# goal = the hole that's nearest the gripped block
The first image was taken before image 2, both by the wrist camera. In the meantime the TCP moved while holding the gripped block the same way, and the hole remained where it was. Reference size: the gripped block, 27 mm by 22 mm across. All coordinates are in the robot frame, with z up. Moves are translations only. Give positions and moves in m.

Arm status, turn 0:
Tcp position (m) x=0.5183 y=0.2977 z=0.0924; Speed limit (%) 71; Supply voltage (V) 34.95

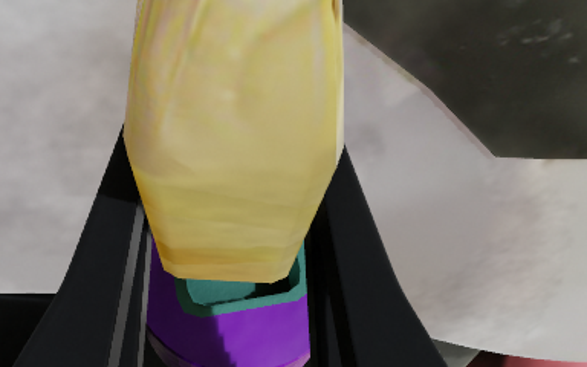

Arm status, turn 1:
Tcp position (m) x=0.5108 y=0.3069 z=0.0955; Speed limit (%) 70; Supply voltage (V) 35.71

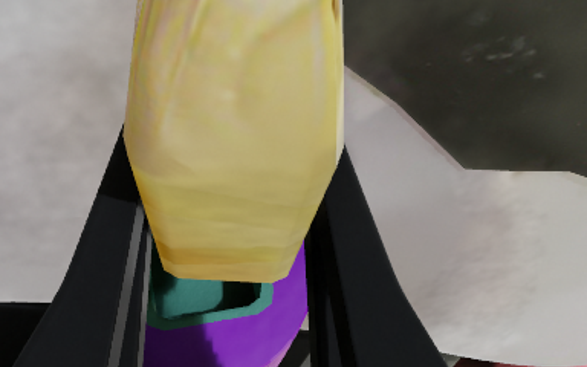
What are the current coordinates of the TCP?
x=0.5108 y=0.3069 z=0.0955
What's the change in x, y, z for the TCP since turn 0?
x=-0.0075 y=0.0092 z=0.0031
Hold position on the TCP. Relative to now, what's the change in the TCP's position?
x=0.0000 y=0.0000 z=0.0000
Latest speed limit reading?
70%
